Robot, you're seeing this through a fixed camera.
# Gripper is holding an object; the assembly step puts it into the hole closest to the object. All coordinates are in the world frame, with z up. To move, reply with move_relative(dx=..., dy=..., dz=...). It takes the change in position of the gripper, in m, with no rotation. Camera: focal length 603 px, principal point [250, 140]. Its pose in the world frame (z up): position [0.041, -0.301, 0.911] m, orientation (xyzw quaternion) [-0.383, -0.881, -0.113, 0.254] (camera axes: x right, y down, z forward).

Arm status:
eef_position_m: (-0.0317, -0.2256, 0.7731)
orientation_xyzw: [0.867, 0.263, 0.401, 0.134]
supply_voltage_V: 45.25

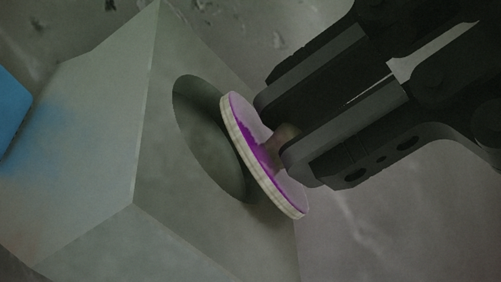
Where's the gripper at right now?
(-0.0317, -0.2256, 0.7731)

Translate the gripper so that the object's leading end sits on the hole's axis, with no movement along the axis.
move_relative(dx=-0.0007, dy=-0.0114, dz=-0.0006)
